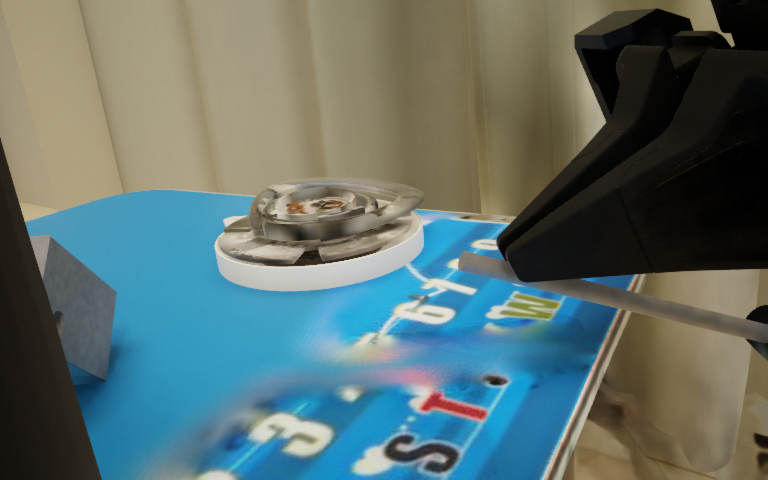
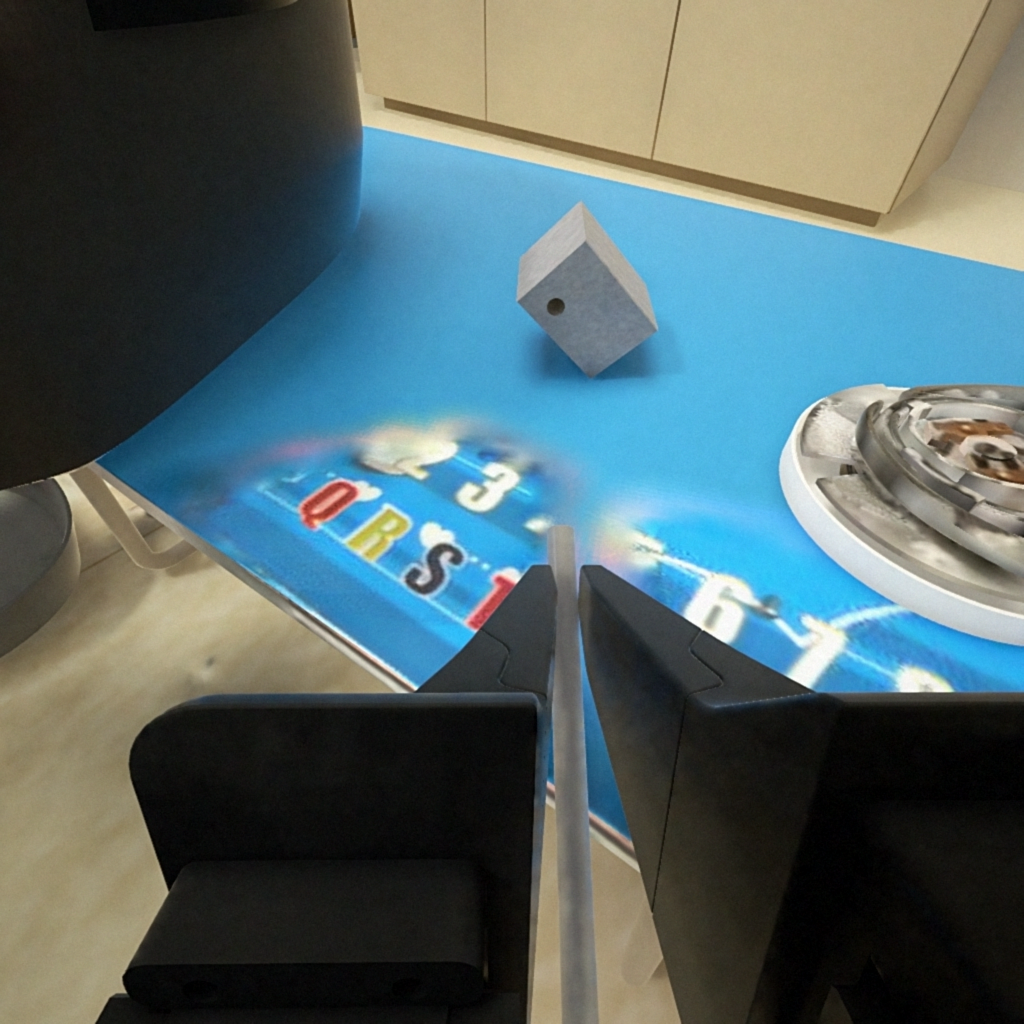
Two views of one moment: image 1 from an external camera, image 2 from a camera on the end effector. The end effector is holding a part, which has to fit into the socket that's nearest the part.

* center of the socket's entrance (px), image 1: x=58, y=322
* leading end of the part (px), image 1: x=461, y=260
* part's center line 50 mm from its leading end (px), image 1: x=612, y=296
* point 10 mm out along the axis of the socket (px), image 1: x=91, y=319
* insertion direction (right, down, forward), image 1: [-1.00, 0.09, -0.01]
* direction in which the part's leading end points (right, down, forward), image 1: [-0.96, -0.23, -0.17]
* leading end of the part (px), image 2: x=560, y=528
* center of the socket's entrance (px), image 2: x=555, y=306
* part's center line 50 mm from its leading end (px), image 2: x=571, y=780
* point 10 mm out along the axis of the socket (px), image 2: x=556, y=319
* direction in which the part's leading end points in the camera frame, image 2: [-0.01, -0.92, 0.39]
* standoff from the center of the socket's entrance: 121.3 mm
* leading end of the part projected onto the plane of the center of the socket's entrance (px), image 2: x=555, y=285
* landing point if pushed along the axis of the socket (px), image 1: x=49, y=298

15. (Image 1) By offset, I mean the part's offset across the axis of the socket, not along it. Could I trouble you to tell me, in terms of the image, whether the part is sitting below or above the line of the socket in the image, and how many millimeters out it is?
Above, 7.2 mm

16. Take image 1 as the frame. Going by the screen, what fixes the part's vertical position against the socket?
Bring it lower

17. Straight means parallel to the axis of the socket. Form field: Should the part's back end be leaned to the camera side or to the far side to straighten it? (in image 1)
The back end should be leaned 11° to the camera side.

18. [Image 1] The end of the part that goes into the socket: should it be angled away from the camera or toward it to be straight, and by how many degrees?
Away from the camera, 11°

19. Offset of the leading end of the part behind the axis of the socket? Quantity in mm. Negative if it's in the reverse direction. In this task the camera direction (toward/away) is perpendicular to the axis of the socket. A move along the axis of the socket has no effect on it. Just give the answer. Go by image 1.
-4.0

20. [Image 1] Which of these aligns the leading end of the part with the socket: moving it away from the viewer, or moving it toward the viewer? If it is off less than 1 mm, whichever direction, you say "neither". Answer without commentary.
away

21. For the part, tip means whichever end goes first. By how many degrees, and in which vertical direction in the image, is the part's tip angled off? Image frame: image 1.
18° up

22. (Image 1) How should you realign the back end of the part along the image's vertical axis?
Tilt it up
